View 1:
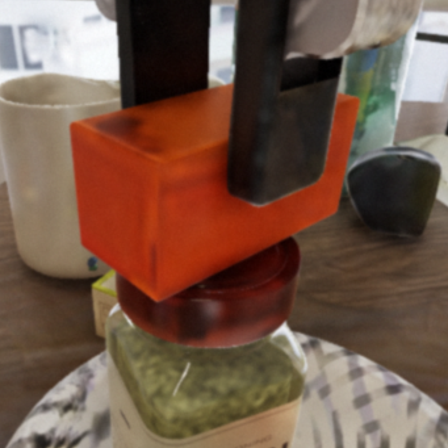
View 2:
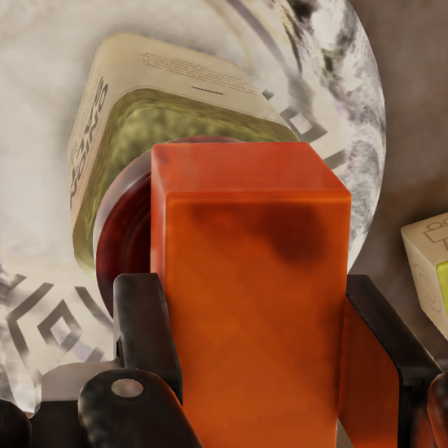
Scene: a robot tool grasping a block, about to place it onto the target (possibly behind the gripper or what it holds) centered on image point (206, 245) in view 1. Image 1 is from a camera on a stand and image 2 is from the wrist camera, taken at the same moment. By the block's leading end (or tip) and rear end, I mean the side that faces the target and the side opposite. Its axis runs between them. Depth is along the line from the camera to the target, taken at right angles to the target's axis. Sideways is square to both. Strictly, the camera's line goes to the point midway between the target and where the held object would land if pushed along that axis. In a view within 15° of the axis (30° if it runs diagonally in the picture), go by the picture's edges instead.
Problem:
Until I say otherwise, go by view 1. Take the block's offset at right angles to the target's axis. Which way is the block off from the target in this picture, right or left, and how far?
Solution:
Right, 1.8 mm
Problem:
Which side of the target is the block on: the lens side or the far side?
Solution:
the far side
